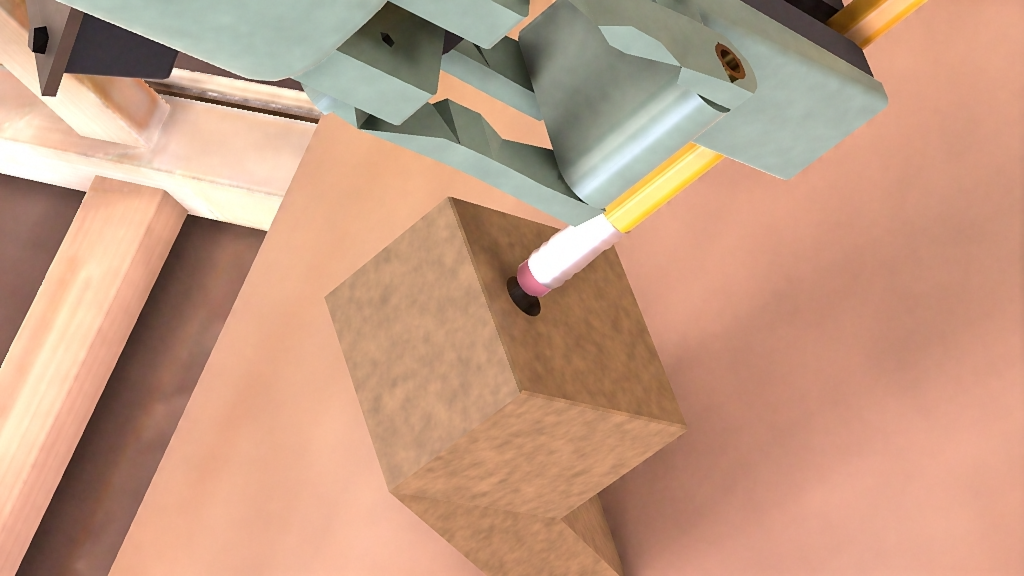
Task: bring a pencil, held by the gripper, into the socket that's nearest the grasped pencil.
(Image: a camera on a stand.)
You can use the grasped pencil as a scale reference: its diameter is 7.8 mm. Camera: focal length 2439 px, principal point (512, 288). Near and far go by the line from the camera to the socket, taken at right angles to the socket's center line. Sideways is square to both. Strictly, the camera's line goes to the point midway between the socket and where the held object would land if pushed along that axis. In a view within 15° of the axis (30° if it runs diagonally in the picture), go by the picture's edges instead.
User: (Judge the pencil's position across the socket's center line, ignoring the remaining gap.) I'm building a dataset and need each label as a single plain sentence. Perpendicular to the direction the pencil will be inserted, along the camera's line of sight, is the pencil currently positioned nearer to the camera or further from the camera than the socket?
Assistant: It is positioned nearer to the camera.

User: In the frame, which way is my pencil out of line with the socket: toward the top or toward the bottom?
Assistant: top

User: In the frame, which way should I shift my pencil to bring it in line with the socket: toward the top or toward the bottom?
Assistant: bottom

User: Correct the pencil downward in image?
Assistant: Yes
